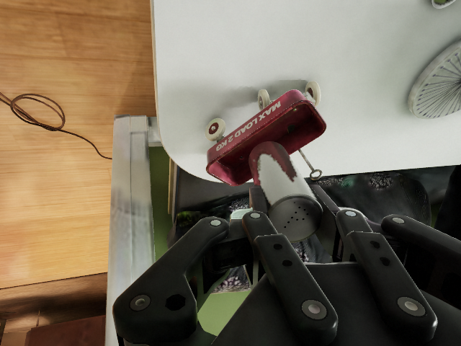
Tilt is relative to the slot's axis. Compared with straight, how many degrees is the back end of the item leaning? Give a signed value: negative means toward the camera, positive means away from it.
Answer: -29°
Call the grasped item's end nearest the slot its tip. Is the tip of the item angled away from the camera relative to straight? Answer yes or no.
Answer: yes
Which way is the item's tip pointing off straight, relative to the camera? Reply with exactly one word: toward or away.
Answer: away
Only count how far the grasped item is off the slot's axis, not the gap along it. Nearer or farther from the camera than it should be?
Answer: nearer
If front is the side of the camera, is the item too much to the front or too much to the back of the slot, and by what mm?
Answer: Too much to the front, 2.2 mm.
